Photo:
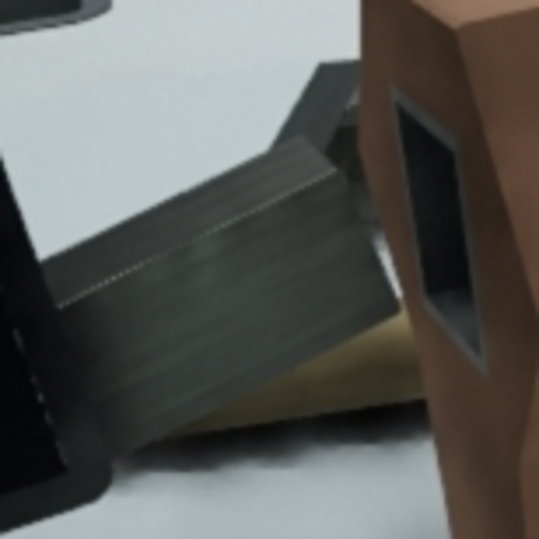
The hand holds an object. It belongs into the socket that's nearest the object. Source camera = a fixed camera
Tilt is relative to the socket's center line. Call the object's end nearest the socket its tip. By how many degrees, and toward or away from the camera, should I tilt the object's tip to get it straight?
5.1 degrees, away from the camera.
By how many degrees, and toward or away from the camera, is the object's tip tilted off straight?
5.1 degrees, toward the camera.
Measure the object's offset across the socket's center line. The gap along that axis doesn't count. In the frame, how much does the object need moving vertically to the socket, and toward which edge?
2.5 mm, toward the bottom edge
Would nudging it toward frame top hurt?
Yes
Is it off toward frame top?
Yes
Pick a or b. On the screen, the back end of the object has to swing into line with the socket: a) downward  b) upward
b
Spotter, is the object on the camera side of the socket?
No
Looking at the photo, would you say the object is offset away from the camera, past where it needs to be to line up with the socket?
Yes
